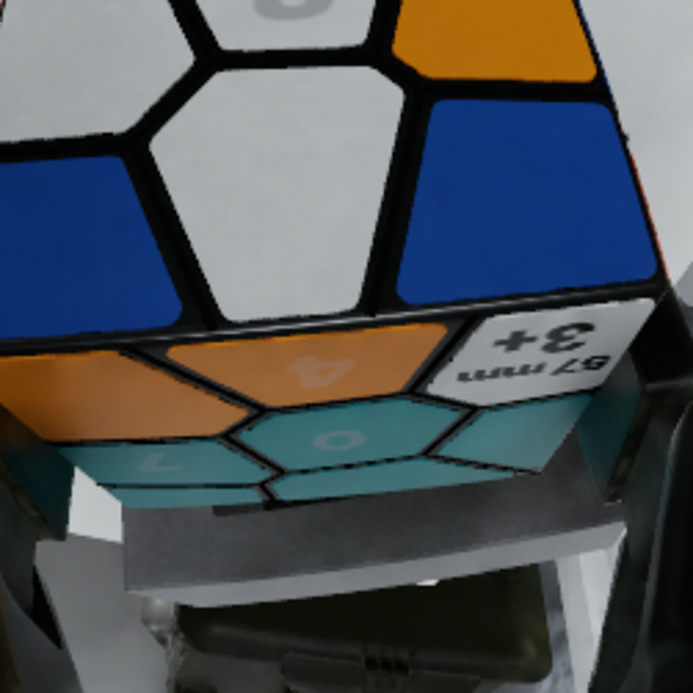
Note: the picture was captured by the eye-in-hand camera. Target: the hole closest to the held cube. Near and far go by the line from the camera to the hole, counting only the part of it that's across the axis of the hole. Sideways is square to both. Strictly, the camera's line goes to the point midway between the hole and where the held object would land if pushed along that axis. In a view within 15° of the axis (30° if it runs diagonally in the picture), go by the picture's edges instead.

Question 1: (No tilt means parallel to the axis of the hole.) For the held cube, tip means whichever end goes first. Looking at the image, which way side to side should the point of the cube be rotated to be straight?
Right
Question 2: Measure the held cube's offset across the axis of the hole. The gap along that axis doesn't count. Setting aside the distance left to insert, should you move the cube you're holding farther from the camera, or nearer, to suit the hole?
Farther
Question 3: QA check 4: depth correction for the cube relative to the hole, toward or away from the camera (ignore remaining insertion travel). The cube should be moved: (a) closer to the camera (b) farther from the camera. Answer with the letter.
b
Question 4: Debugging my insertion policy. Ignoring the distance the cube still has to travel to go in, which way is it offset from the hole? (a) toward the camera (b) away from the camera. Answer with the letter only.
a
